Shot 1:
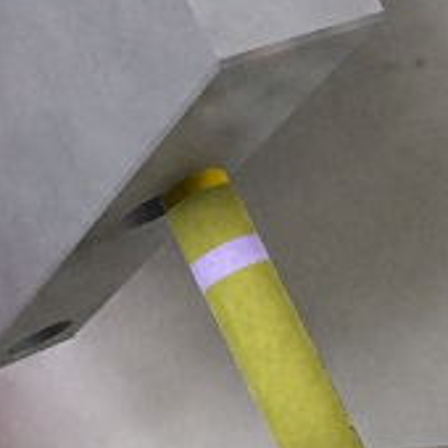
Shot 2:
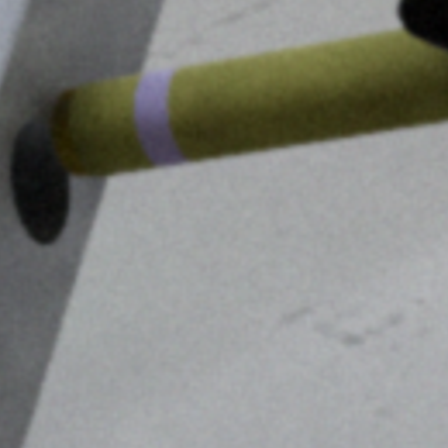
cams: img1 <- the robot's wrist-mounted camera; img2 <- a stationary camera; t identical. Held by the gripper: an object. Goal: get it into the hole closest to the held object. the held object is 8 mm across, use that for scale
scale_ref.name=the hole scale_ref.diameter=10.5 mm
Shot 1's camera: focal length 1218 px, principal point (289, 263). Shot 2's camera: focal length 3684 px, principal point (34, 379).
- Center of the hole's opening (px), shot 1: (158, 206)
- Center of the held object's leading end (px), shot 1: (191, 183)
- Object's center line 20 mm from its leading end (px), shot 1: (274, 352)
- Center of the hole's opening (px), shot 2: (40, 182)
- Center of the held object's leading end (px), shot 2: (70, 134)
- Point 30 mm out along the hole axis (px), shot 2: (378, 141)
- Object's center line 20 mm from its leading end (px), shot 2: (286, 98)
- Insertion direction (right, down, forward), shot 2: [-0.88, 0.08, 0.47]
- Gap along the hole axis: 0.5 mm
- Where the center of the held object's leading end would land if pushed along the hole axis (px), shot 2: (64, 134)
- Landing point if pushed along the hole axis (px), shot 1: (188, 179)

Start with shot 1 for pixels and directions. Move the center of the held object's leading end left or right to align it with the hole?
Left

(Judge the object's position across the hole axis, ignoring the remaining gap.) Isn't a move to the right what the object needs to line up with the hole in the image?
No

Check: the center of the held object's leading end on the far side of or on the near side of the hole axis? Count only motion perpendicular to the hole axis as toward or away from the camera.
Near side

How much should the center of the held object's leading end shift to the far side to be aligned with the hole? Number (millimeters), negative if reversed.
4.9

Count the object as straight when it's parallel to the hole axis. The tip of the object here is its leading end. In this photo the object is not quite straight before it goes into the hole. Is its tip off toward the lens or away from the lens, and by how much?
Away from the lens, 2°

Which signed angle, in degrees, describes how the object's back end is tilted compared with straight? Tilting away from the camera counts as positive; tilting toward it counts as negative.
-2°

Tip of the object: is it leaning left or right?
Right.

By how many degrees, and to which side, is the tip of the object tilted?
2° to the right

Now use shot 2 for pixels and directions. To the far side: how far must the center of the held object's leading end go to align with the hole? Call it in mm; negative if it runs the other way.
-5.4
